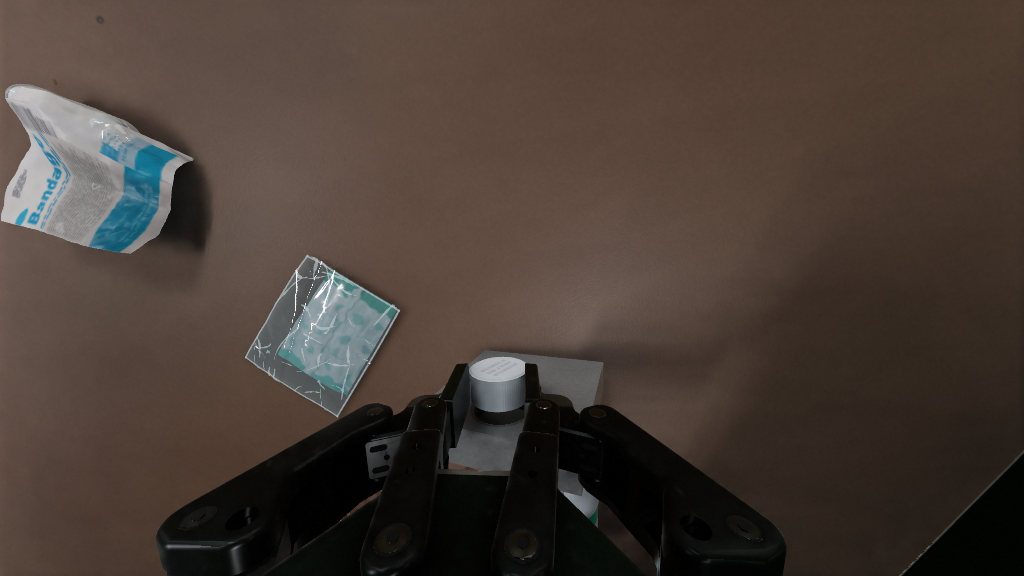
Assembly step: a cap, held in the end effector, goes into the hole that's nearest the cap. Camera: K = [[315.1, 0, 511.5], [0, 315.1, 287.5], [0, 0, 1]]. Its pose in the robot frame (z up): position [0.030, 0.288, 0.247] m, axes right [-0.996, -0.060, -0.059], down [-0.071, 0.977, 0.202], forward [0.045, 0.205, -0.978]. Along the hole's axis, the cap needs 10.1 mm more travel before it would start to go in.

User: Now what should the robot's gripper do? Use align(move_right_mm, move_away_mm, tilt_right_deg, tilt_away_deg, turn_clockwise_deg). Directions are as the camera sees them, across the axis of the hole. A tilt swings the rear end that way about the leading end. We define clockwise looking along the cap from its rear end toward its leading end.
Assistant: align(0.7, 6.3, -1, -2, 0)
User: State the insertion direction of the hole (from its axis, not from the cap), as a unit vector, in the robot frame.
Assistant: [-0.12, 0.99, 0.00]
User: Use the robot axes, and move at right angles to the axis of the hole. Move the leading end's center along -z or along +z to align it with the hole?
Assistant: -z
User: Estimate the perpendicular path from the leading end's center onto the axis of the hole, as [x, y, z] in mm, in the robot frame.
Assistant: [0.2, 0.0, -6.4]
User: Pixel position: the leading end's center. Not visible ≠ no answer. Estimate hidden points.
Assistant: (500, 396)
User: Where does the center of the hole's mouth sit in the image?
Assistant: (502, 407)
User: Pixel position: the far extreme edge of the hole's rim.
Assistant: (501, 392)
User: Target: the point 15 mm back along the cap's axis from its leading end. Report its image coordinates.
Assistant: (499, 368)
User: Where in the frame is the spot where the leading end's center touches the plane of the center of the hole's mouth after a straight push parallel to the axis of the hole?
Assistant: (501, 414)
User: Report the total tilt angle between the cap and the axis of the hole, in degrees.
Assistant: 2 deg
